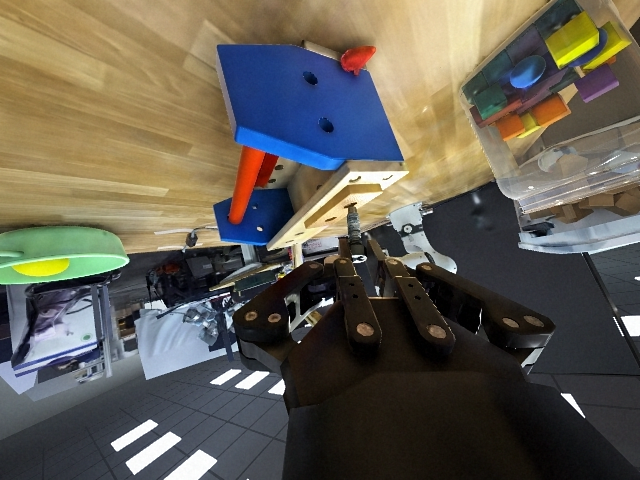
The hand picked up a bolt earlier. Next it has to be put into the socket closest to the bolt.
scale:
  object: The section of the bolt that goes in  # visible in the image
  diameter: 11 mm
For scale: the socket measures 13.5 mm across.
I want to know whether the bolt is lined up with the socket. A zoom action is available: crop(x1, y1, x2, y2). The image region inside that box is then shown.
crop(300, 170, 400, 270)
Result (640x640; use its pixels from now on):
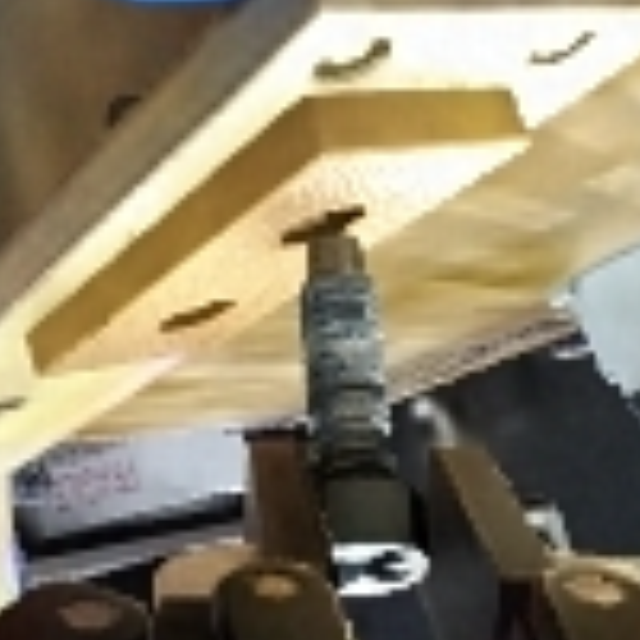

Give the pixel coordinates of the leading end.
(333, 246)

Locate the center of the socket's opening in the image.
(323, 227)

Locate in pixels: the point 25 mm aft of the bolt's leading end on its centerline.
(346, 395)

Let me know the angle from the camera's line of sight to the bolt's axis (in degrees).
56.6

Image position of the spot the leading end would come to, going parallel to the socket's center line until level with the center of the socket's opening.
(326, 226)

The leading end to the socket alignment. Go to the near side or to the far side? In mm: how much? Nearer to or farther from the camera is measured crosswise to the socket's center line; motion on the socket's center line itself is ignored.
Can't tell exactly from this view: somewhere between 10.0 mm to the near side and 6.0 mm to the far side. A closer look or another angle would help.

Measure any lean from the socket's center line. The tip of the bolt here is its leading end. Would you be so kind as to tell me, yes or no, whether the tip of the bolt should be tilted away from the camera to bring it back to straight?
No

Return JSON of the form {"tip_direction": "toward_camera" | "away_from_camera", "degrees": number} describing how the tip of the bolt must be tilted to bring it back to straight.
{"tip_direction": "toward_camera", "degrees": 20.2}

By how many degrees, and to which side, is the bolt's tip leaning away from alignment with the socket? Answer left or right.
11.5 degrees, right

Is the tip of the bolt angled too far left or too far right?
Too far right
